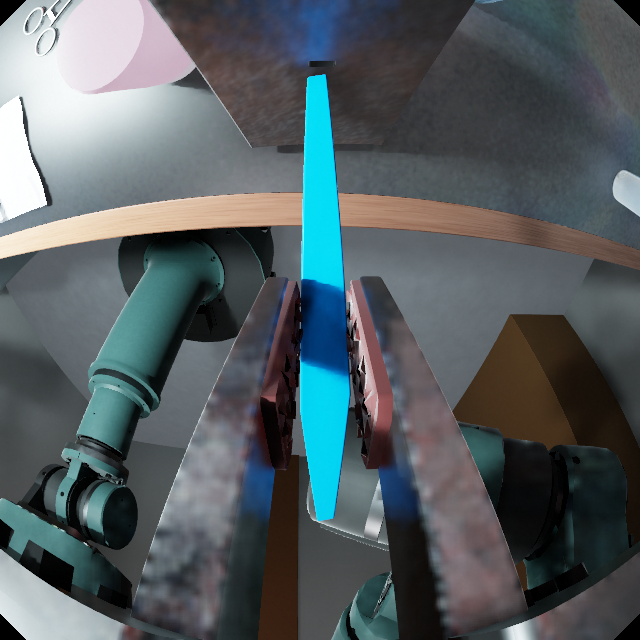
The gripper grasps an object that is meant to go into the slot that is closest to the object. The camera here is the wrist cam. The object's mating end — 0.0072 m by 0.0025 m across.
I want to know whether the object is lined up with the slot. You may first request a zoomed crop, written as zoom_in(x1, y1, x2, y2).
zoom_in(280, 50, 400, 170)
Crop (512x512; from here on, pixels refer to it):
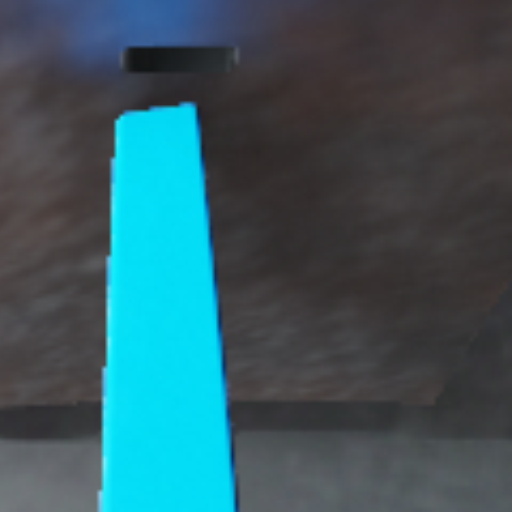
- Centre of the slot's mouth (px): [179, 59]
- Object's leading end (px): [158, 113]
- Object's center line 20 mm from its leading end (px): [164, 316]
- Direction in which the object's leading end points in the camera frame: [-0.02, -1.00, -0.06]
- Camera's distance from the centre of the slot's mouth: 10.4 cm
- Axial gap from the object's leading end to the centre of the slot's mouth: 3.4 mm
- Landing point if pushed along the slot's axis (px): [157, 80]
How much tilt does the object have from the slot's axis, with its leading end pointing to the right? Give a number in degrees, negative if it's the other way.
0
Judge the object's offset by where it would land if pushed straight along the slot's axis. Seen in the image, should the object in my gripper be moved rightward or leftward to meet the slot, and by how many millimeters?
Rightward, 1.6 mm
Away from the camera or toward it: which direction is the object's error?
Away from the camera.
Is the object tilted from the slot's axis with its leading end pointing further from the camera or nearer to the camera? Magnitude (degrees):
10 degrees further
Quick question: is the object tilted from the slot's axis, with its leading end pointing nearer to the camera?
No
